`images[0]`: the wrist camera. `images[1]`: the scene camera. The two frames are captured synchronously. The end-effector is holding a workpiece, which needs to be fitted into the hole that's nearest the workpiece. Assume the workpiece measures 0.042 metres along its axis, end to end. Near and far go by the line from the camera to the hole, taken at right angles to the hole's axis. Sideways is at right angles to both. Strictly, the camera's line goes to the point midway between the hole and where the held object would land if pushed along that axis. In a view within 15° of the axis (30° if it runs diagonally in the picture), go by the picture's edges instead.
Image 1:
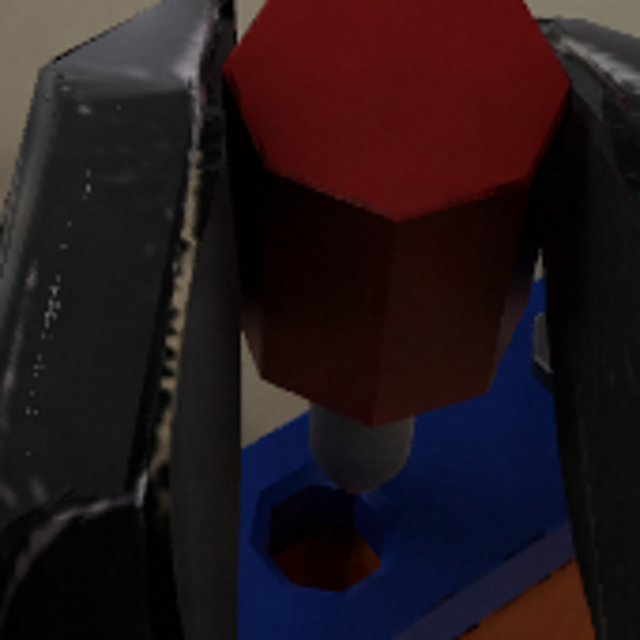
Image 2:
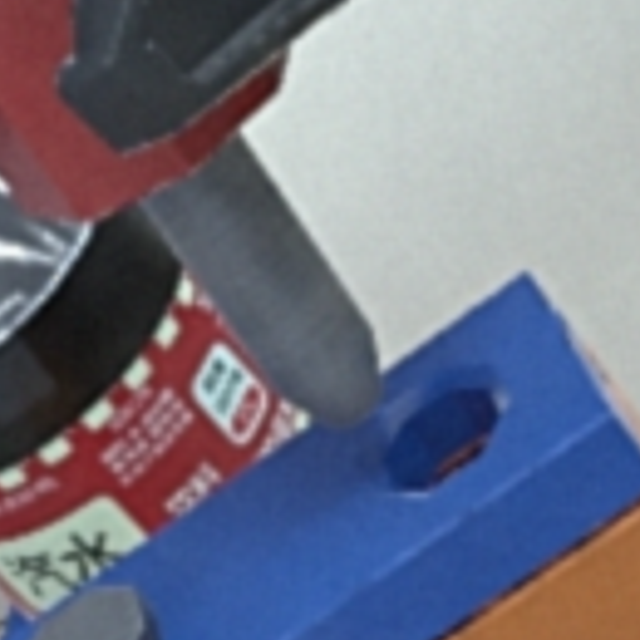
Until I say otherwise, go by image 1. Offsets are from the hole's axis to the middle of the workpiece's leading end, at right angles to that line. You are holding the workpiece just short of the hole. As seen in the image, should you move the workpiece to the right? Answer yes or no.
No
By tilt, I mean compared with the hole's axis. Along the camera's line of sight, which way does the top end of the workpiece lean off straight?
Toward the camera
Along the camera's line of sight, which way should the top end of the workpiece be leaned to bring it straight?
Away from the camera
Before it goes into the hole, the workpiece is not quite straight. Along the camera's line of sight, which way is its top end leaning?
Toward the camera
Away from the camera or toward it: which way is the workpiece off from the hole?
away
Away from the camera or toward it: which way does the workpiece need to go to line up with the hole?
toward
